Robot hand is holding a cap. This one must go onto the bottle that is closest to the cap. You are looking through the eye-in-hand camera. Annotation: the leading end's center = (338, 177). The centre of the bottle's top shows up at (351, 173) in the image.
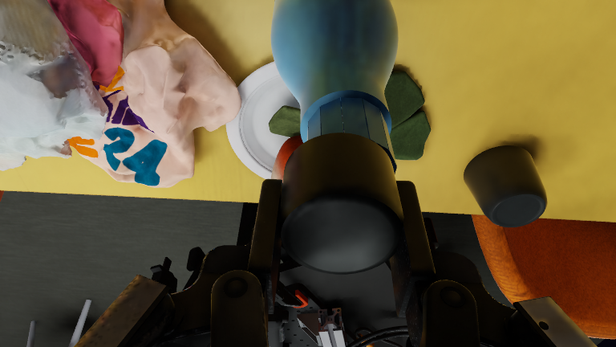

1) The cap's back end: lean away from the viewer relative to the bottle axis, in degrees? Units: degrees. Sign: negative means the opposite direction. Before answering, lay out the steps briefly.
Leading end at (338, 177)
20 mm back along its center line: (339, 219)
If it were straight, that would be at (341, 221)
The difference has a component of 2.4 px toward the viewer
At about 2.16 px/mm, that's 2.4 / 2.16 = 1.1 mm
Its back end leans asin(1.1 / 20) = 3° that way, so its leading end points away from the viewer
Answer: -3
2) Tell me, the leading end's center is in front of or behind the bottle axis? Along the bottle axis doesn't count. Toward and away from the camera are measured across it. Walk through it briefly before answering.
Leading end at (338, 177), bottle at (351, 173)
Gap along the axis ≈ 3.6 mm
Pushed straight on, it lands at (337, 170)
Its miss has a component of 4.3 px toward the viewer
Scale that way ≈ 2.11 px/mm
Offset = 4.3 / 2.11 = 2.0 mm
Answer: In front
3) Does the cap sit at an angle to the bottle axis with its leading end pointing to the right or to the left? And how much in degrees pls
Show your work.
Leading end at (338, 177)
20 mm back along its center line: (339, 219)
If it were straight, that would be at (341, 221)
The difference has a component of 1.6 px to the left
At about 3.28 px/mm, that's 1.6 / 3.28 = 0.5 mm
Its back end leans asin(0.5 / 20) = 1° that way, so its leading end points to the right
Answer: Right, 1°
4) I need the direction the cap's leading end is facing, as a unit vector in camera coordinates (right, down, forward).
[0.04, -0.63, 0.77]
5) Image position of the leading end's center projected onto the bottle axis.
(351, 180)
